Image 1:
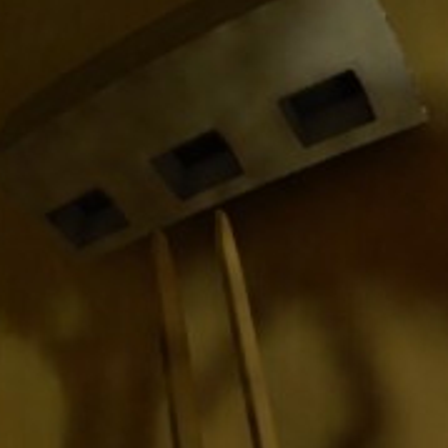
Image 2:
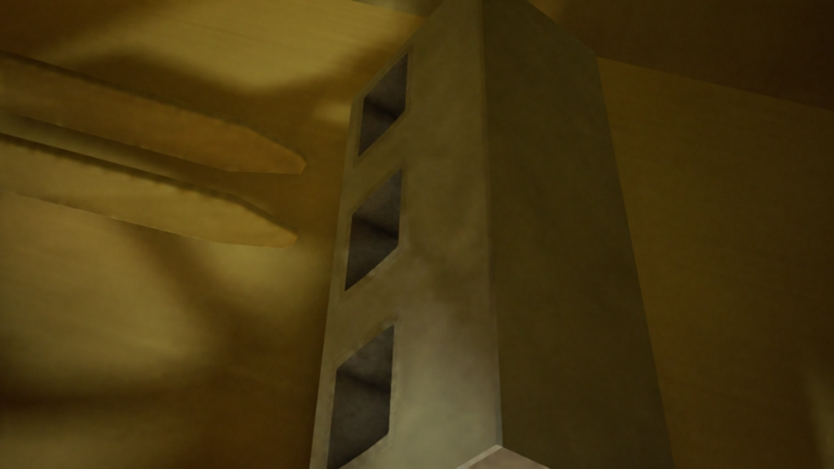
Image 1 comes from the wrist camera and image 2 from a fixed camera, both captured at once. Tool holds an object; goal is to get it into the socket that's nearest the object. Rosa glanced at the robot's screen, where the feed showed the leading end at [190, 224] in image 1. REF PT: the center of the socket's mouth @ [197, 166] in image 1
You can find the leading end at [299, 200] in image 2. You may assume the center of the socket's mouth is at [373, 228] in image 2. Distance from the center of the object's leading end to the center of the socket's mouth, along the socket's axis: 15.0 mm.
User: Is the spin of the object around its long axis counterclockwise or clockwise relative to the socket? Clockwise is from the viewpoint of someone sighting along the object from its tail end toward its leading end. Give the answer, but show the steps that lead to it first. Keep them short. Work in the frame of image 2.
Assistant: Across its leading end, its midline runs from [294, 243] to [304, 160]
Matched to the socket, that would run from [297, 238] to [302, 164]
So it's rolled about 9° clockwise
So: clockwise
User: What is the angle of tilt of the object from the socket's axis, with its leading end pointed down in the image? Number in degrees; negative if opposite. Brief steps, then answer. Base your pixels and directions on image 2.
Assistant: Leading end at [299, 200]
50 mm back along its center line: [84, 143]
If it were straight, that would be at [105, 94]
The difference has a component of 53.2 px down in the image
At about 4.57 px/mm, that's 53.2 / 4.57 = 11.6 mm
Its tail end leans asin(11.6 / 50) = 13° that way, so its leading end points up in the image
So: -13
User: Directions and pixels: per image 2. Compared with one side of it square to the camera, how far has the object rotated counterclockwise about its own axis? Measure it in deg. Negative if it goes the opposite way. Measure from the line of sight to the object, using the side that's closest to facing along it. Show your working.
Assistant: Across its leading end, its midline runs from [294, 243] to [304, 160]
Square to the camera, that would run from [286, 249] to [312, 151]
So it's rolled about 36° counterclockwise
So: 36
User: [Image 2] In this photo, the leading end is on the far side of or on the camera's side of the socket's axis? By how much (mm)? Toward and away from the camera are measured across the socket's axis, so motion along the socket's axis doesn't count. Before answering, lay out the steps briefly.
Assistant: Image 2: leading end at [299, 200], socket at [373, 228]
Image 1: leading end at [190, 224], socket at [197, 166]
Let g be the gap along the axis, d the offset away from image 2's camera, and s the offset downward in image 2
s ≈ 2.5 mm
In image 2 it looks 18.9 mm out along the axis: 0.92 g + 0.4 d = 18.9
In image 1 it looks 19.3 mm out along the axis: 0.57 g + 0.8 d + 0.18 s = 19.3
Solving: g = 14.9 mm, d = 12.9 mm
So: 12.9 mm to the far side
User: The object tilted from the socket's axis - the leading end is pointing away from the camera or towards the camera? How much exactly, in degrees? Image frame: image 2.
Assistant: 7° towards
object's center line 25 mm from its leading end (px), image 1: [200, 287]
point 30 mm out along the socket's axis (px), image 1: [191, 224]
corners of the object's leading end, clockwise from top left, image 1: [151, 231], [221, 206], [228, 218], [160, 242]
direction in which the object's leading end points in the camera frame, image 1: [-0.14, -0.88, 0.45]
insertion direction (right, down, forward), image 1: [0.05, -0.79, 0.61]
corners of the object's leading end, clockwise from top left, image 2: [309, 152], [299, 235], [289, 250], [300, 168]
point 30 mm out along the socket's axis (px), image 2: [264, 168]
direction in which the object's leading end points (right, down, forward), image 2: [0.91, 0.24, 0.33]
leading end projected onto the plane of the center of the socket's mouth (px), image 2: [350, 228]
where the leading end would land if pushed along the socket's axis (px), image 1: [193, 197]
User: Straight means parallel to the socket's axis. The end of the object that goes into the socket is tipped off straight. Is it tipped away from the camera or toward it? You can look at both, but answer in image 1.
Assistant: toward
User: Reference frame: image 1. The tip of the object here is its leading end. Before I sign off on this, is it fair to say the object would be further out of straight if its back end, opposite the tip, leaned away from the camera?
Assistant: Yes
